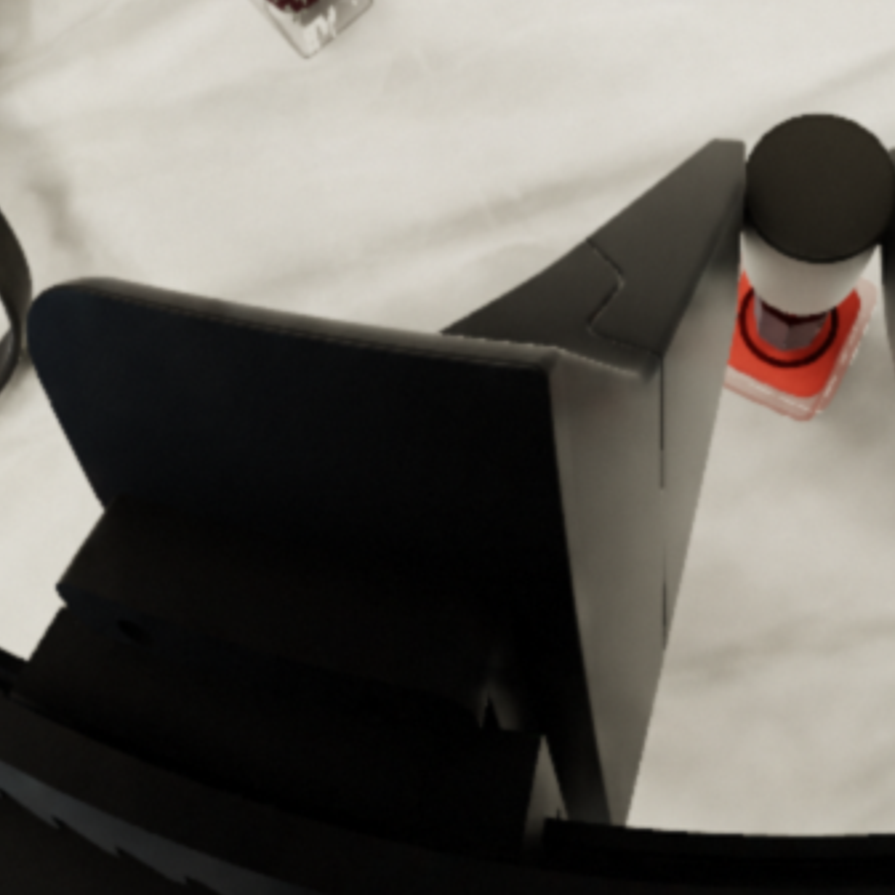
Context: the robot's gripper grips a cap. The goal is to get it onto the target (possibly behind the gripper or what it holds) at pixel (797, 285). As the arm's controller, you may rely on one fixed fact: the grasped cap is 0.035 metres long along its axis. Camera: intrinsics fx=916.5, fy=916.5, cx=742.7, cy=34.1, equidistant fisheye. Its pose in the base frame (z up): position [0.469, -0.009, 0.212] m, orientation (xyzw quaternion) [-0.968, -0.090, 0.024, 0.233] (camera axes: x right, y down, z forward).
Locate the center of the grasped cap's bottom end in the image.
x=803, y=257

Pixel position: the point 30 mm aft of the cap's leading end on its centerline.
x=817, y=197

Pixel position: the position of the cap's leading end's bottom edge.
x=804, y=315

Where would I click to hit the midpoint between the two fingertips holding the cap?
x=800, y=185

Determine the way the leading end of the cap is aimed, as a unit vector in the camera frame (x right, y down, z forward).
[0.01, 0.45, 0.89]

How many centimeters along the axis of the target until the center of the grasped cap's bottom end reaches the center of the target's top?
Unclear from nearly end-on: about 0 to 1.4 cm. A look from the side would settle it.

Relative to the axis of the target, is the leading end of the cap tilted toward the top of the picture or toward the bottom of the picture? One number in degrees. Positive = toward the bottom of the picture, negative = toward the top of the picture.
0

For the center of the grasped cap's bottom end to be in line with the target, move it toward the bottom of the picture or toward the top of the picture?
Down

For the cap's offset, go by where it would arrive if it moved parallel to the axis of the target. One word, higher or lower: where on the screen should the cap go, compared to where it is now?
lower

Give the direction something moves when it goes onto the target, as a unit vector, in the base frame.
[0.00, 0.00, -1.00]

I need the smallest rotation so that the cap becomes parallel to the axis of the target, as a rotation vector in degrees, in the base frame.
[-1, 0, 0]

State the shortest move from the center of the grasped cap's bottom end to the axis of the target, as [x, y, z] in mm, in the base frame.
[0.1, -2.3, 0.0]
